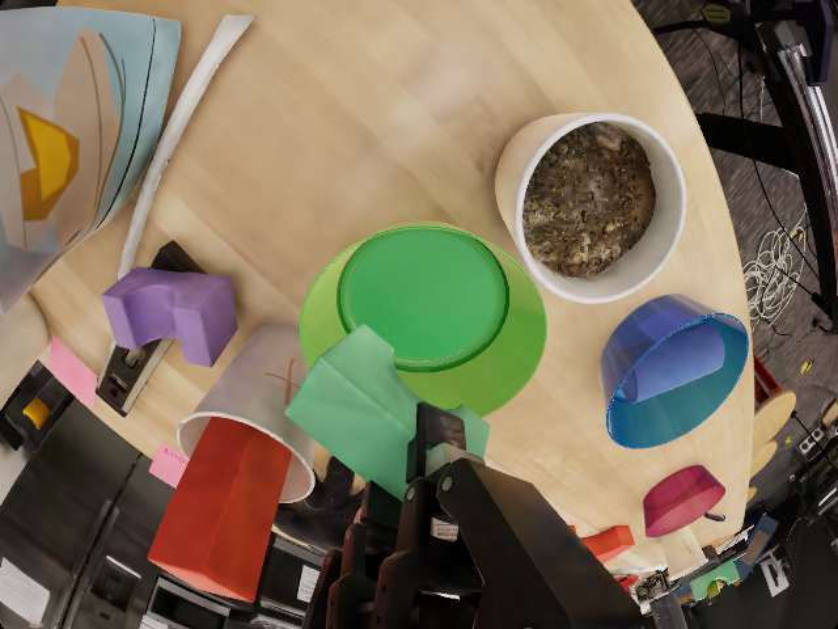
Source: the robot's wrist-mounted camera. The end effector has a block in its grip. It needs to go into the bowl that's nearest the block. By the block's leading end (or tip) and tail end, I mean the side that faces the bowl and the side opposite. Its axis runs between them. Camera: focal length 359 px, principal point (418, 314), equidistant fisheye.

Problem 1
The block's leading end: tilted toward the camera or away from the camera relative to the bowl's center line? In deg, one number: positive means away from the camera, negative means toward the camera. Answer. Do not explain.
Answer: +13

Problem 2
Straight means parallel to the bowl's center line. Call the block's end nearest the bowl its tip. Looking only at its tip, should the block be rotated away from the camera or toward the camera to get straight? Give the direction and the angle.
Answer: Toward the camera, 13°

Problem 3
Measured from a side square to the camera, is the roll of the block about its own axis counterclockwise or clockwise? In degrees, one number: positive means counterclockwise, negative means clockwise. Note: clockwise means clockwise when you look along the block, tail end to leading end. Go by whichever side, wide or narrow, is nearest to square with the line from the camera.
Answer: -8

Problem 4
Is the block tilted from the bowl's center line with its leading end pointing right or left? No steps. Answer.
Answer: Right

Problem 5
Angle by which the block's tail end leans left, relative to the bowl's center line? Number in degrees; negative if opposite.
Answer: +17

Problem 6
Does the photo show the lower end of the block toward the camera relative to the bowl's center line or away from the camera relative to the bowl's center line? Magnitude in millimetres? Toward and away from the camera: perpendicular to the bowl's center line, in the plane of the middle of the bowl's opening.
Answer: 17.6 mm away

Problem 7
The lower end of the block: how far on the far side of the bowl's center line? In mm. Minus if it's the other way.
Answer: +17.6

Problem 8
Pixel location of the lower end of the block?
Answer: (406, 400)

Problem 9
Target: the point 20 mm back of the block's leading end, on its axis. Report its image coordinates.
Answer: (391, 424)

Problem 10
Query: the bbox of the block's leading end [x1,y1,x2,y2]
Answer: [327, 321, 493, 466]

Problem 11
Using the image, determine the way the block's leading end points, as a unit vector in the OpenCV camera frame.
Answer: [0.29, -0.30, 0.91]

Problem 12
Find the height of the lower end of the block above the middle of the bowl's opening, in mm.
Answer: 16.0

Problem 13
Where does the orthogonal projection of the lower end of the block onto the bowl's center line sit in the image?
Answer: (423, 372)

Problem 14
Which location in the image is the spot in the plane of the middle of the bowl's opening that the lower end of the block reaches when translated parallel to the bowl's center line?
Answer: (407, 377)

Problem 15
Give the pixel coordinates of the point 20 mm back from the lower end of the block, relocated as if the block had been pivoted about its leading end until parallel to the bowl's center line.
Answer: (404, 433)
